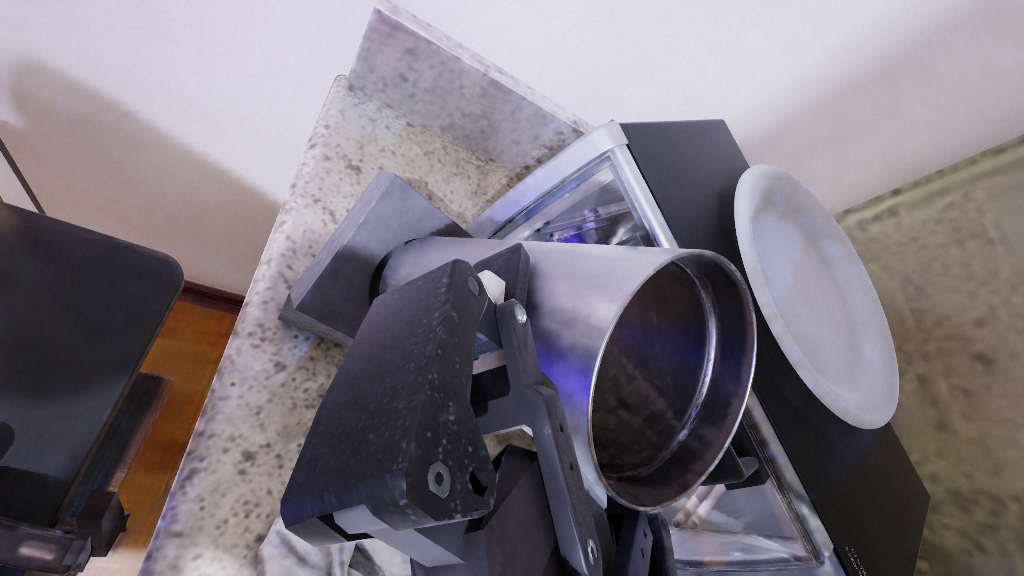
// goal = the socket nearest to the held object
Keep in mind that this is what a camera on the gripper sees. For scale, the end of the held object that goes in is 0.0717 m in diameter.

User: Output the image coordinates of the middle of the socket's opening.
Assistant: (423, 290)

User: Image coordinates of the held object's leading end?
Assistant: (432, 290)

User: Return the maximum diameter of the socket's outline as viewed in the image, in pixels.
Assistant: 109

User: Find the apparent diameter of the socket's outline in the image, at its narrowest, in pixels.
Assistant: 98

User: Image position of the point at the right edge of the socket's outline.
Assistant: (472, 282)

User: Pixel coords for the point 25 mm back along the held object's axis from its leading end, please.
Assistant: (448, 296)

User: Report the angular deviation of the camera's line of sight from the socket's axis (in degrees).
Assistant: 25

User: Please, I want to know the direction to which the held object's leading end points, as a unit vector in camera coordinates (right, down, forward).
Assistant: [-0.55, -0.14, 0.82]

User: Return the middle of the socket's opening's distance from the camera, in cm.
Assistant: 30.1 cm

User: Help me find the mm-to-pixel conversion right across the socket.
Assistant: 1.4

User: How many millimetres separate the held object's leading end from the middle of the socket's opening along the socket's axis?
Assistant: 11 mm

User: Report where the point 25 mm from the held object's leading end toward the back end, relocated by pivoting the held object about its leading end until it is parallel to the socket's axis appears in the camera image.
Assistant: (446, 301)

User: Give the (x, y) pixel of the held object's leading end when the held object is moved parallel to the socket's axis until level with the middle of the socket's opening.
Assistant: (426, 285)

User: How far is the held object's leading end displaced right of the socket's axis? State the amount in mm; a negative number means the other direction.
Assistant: 2

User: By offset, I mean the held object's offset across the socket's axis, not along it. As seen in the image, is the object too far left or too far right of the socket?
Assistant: Too far right

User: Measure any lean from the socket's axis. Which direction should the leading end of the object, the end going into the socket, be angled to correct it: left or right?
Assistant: right

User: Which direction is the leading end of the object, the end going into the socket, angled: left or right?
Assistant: left

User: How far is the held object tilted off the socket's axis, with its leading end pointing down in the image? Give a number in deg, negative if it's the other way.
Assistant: 7

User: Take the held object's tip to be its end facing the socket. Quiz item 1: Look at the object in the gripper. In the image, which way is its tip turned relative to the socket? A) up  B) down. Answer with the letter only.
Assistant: B

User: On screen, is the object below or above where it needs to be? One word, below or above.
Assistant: above

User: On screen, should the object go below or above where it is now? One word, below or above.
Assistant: below

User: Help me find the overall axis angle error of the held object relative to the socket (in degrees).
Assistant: 8
